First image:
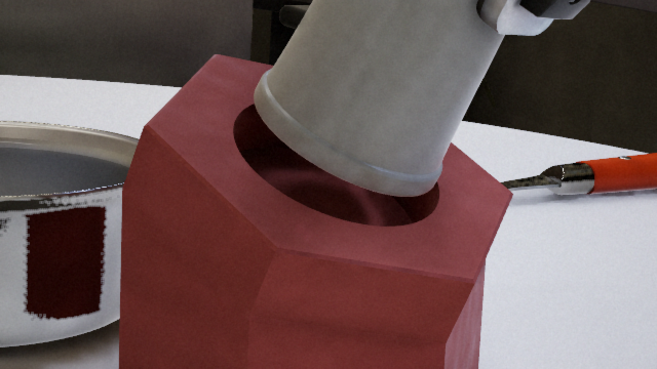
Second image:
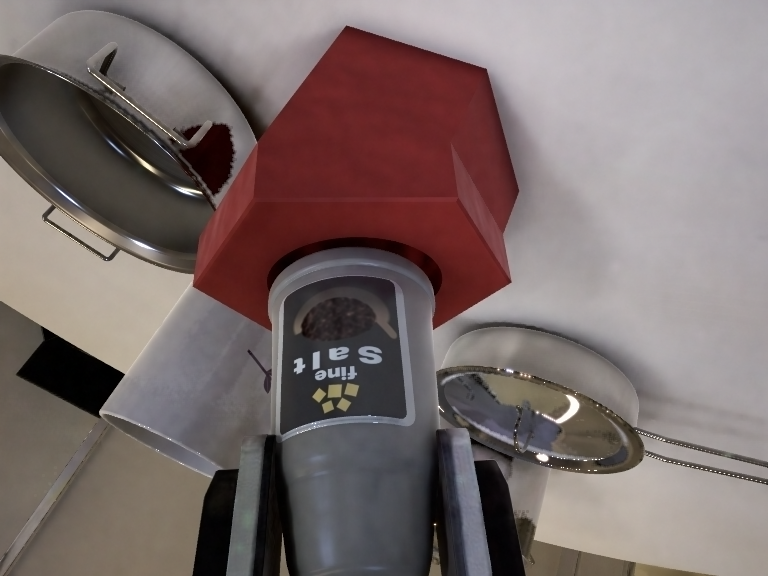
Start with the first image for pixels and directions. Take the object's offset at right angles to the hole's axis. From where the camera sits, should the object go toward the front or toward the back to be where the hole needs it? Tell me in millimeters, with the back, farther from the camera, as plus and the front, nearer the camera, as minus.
-1 mm

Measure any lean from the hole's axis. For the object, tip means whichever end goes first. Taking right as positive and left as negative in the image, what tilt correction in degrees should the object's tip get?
6°

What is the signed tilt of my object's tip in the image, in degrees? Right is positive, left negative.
-6°

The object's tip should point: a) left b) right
b

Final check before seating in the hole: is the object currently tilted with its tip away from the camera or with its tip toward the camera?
It is tilted with its tip 7° toward the camera.

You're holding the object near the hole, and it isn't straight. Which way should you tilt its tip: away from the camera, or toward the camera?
away

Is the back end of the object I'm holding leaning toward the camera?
No.
